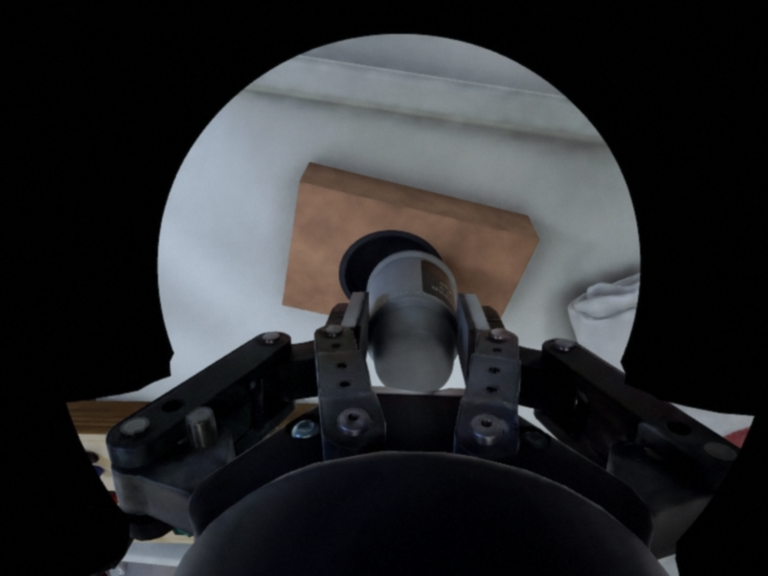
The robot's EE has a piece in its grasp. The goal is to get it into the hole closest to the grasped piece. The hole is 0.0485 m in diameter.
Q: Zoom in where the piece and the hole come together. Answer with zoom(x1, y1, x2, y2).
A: zoom(220, 200, 530, 510)
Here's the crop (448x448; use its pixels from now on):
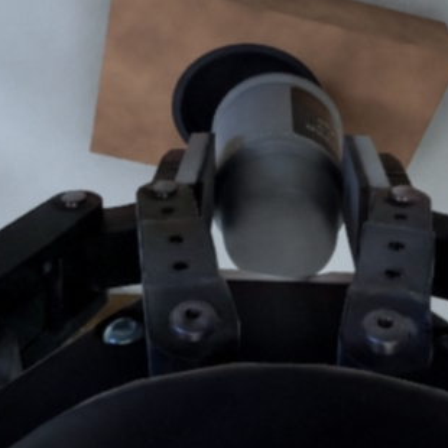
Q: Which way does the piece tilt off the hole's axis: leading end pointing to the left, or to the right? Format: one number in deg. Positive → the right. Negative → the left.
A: 0
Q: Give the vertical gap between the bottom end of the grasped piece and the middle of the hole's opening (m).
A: 0.0061 m
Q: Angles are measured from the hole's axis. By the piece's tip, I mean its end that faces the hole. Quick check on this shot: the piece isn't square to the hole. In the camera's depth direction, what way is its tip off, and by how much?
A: Away from the camera, 13°
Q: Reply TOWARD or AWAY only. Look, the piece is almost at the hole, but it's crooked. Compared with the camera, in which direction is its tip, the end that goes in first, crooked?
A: AWAY
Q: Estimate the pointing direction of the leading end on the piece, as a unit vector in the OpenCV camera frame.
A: [0.04, -0.37, 0.93]
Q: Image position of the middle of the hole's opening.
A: (248, 111)
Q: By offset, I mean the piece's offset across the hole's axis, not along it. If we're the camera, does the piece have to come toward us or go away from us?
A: toward us
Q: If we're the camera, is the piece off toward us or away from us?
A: away from us
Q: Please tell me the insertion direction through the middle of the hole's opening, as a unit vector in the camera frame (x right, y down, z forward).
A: [0.04, -0.57, 0.82]
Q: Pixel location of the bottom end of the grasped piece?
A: (276, 133)
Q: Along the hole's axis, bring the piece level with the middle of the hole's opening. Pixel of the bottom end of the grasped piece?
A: (276, 123)
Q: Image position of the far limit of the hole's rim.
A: (247, 165)
